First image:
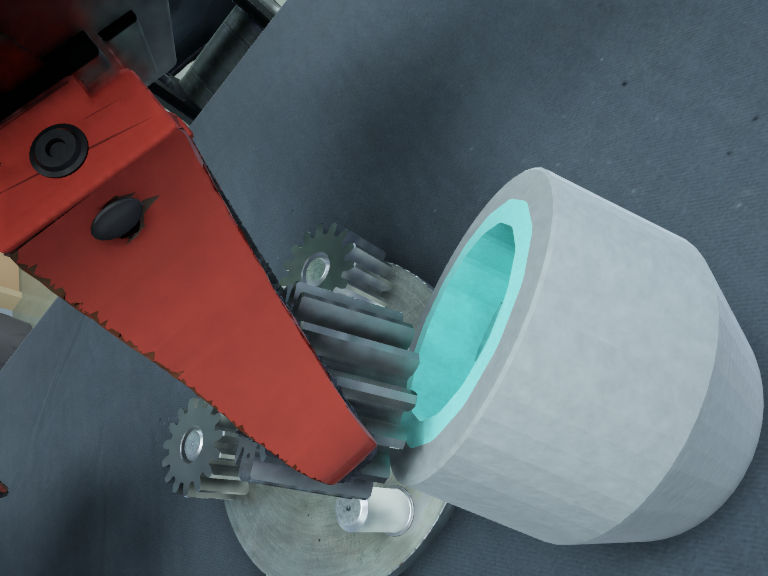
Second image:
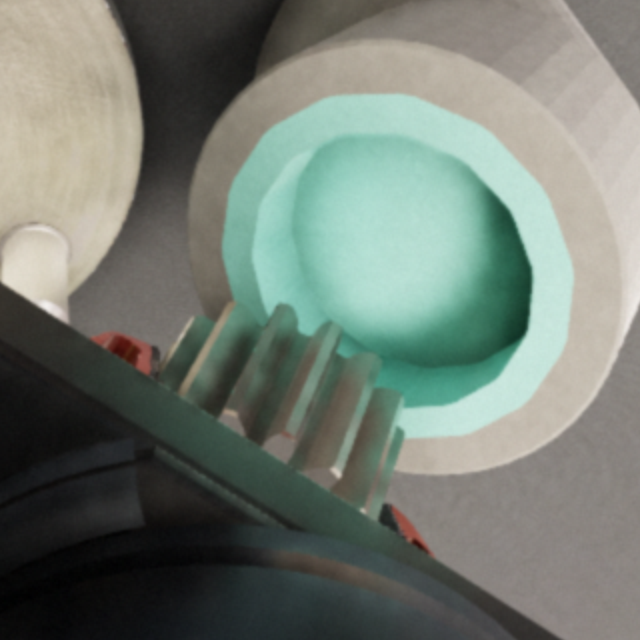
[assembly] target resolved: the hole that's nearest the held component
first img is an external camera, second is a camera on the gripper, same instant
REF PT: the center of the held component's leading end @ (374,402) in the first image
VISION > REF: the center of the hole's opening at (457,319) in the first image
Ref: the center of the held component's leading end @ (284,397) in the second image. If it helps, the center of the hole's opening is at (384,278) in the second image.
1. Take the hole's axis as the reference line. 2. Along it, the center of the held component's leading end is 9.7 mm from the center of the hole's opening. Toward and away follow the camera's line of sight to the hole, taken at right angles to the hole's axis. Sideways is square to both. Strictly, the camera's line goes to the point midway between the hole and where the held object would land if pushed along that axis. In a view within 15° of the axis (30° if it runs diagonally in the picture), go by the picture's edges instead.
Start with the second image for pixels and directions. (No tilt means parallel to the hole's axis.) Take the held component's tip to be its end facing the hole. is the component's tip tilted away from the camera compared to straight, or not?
no
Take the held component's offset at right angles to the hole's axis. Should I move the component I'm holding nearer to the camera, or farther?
I should move it nearer.
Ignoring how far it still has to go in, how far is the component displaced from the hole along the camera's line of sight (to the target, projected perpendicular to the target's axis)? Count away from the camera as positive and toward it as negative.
+24.8 mm
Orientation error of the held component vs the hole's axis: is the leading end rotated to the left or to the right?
left
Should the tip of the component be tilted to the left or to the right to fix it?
The tip should be tilted to the right.
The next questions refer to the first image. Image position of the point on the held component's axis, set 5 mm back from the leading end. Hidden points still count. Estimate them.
(353,397)
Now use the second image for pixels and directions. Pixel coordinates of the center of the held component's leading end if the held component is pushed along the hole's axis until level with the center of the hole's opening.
(308,371)
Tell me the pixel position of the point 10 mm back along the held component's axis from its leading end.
(266,438)
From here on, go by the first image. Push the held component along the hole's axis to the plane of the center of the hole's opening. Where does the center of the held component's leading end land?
(412,418)
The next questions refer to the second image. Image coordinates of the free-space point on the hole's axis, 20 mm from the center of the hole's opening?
(333,331)
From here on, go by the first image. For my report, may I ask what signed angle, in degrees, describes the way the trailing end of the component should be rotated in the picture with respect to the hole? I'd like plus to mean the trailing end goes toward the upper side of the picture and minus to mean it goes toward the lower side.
+7°
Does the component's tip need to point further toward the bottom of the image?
Yes
